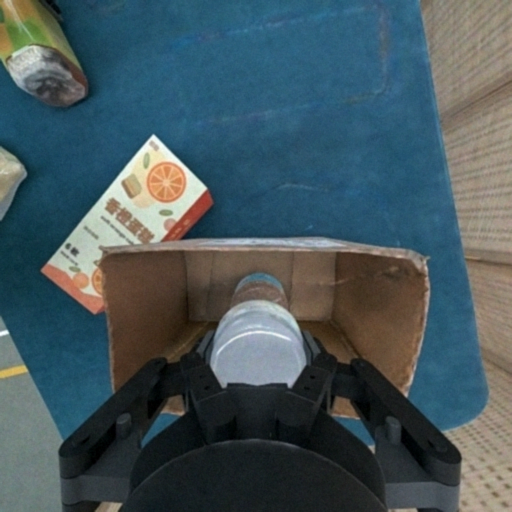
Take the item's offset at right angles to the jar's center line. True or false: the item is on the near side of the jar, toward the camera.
True
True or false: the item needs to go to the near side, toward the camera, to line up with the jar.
False
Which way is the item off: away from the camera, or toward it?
toward
